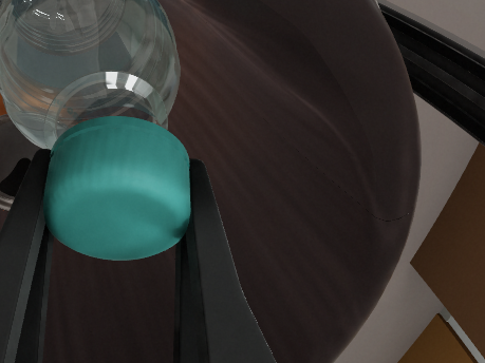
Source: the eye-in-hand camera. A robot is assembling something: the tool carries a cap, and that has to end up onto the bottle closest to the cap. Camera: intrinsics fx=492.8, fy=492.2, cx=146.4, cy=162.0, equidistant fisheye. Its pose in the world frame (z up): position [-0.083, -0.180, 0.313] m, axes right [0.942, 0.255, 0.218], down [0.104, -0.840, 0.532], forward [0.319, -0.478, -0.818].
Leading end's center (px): (119, 165)
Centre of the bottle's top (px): (107, 130)
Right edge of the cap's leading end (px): (189, 158)
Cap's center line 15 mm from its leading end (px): (116, 221)
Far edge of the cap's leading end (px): (136, 205)
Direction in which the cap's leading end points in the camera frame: [0.01, -0.76, 0.65]
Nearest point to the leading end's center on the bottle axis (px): (118, 167)
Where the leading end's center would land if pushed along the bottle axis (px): (107, 129)

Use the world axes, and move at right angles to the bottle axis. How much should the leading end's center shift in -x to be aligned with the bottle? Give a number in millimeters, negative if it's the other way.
0

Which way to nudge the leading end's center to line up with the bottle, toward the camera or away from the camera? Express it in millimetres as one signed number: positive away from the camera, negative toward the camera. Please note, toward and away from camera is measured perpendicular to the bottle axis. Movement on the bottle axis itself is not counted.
0

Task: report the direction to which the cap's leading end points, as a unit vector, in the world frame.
[0.14, 0.32, -0.94]

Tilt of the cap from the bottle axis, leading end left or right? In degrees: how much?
Right, 16°

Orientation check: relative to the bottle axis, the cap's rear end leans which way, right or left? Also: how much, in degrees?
Left, 16°

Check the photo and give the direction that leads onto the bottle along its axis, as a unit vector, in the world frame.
[0.00, 0.00, -1.00]

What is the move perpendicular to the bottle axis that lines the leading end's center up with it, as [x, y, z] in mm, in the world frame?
[-0.1, -0.4, 0.0]

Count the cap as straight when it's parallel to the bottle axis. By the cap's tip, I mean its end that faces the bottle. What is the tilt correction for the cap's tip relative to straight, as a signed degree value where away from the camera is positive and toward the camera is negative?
+13°

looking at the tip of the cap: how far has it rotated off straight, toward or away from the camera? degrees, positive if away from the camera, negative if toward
-13°
